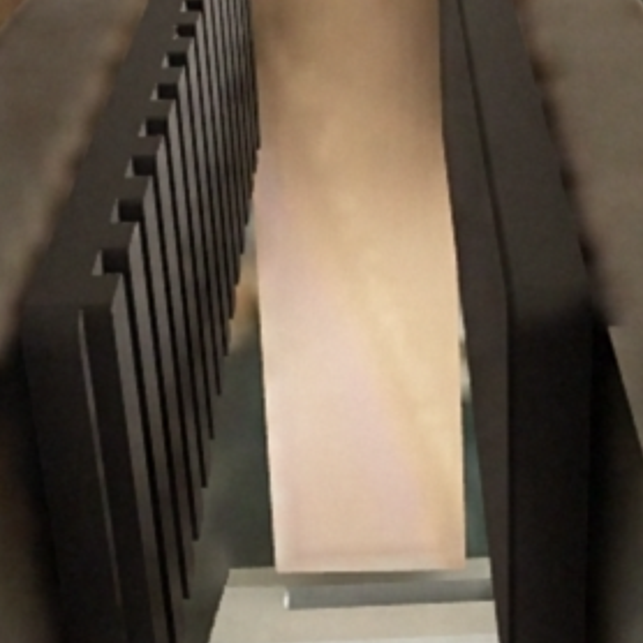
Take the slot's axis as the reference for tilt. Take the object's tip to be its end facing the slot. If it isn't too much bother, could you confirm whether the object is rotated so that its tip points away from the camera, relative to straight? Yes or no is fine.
Yes
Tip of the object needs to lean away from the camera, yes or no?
No
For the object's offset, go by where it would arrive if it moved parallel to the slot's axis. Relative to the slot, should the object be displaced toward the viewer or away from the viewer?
Toward the viewer
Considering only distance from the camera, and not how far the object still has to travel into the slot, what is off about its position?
It is too far from the camera
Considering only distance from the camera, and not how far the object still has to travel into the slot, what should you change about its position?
Move it closer to the camera
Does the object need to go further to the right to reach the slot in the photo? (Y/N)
Y
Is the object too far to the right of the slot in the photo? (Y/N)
N
